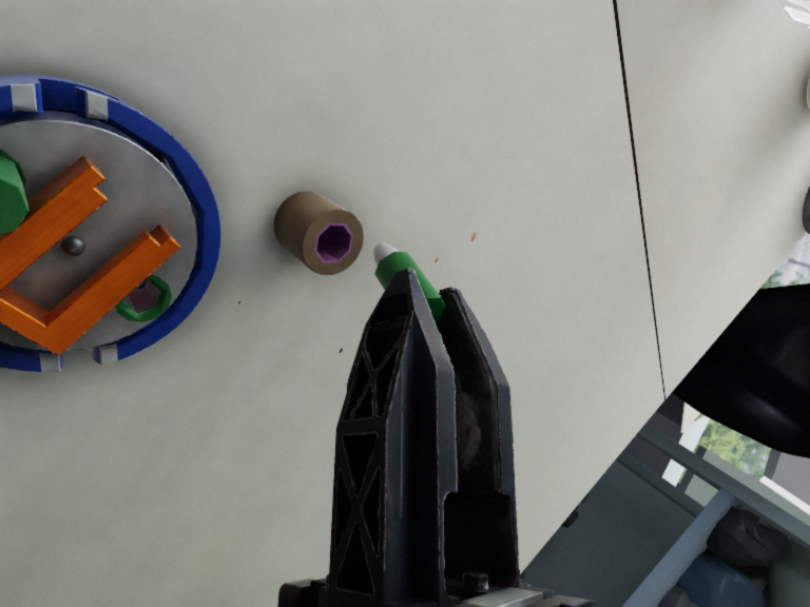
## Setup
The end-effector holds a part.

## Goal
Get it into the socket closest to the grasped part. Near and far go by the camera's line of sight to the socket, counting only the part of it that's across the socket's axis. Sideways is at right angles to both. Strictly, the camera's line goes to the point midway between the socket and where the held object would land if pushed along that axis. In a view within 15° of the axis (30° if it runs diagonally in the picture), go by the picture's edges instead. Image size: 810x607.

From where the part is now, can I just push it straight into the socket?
Not yet. Tilt the part's back end 16° toward the top of the picture, pivoting on its leading end. Move the part 6.4 mm toward the bottom of the picture. Then slide it straight in.
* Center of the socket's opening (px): x=334, y=243
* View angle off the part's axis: 44°
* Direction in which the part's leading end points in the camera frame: [-0.43, -0.65, 0.63]
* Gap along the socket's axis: 20.8 mm
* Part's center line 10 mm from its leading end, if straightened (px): x=400, y=261
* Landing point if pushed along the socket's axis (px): x=344, y=226
